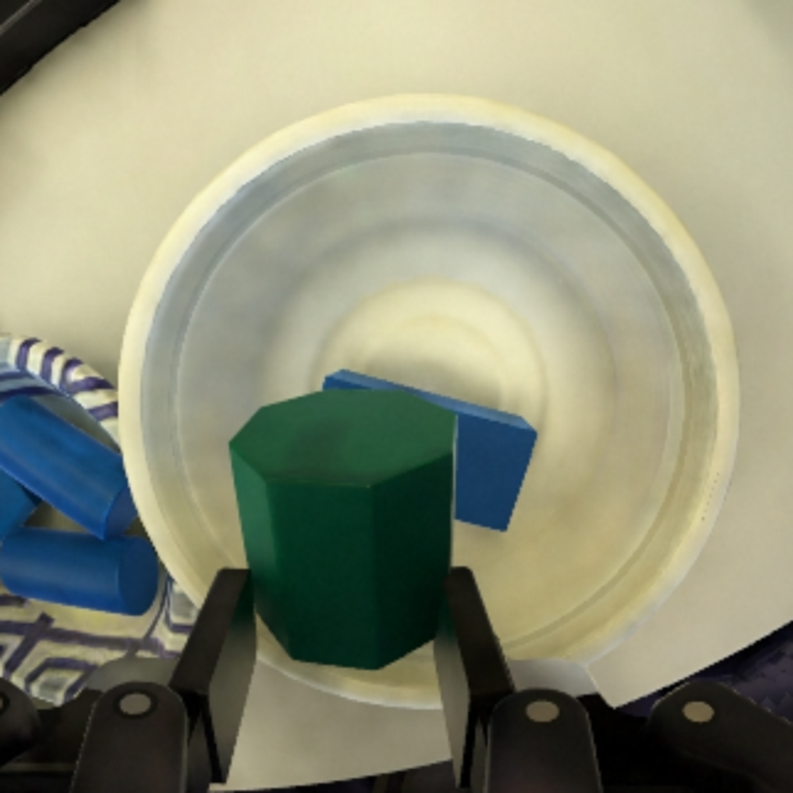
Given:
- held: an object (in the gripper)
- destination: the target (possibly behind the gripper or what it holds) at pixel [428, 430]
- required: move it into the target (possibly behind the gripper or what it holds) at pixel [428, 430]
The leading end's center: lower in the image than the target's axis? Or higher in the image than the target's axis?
Lower
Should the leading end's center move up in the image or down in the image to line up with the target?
Up
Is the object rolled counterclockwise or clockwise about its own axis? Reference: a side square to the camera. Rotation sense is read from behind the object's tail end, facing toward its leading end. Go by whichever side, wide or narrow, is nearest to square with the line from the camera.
Counterclockwise
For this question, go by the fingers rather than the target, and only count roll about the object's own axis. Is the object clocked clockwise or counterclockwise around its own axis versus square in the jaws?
Counterclockwise
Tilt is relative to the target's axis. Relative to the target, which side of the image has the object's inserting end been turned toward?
Right
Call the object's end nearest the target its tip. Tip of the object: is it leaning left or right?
Right.
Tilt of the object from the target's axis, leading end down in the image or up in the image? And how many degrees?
14° up
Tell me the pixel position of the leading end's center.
(369, 472)
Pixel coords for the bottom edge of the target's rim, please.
(415, 689)
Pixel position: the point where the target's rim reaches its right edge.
(717, 425)
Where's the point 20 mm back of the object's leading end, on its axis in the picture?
(350, 523)
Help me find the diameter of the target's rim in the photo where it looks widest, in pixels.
575
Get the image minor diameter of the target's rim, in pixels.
563
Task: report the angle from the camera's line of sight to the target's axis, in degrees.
11
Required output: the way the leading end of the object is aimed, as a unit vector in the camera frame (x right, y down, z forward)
[0.23, -0.25, 0.94]
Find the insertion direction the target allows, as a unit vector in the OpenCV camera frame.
[0.17, -0.01, 0.98]
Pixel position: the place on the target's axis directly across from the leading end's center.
(427, 435)
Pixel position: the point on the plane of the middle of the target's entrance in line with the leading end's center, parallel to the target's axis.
(372, 466)
